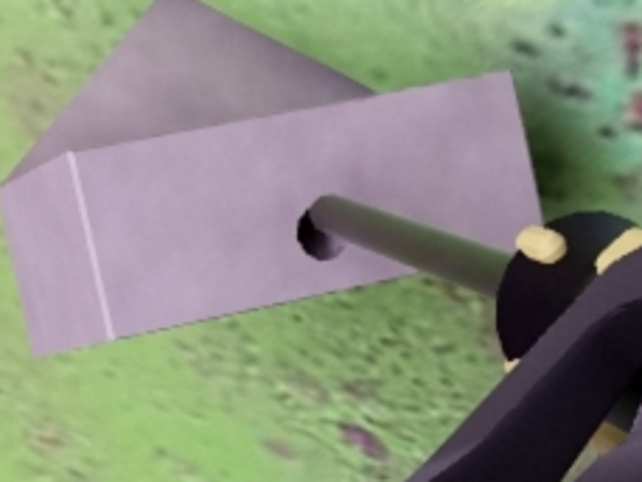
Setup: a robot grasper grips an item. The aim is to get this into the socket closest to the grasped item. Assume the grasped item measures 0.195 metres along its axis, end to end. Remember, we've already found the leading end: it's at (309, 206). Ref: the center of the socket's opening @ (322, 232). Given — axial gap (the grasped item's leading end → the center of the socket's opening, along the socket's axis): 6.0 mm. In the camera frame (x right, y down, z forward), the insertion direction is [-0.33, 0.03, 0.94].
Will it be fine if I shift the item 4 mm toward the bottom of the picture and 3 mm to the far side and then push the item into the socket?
Not yet. Tilt the item's tail end 11° toward the top of the picture and 9° to the far side, pivoting on its leading end. Then make that move, and push it straight in.

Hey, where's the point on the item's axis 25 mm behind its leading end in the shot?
(361, 225)

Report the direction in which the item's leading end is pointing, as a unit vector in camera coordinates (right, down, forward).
[-0.24, -0.21, 0.95]

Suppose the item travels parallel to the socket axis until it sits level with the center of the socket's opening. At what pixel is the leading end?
(294, 211)
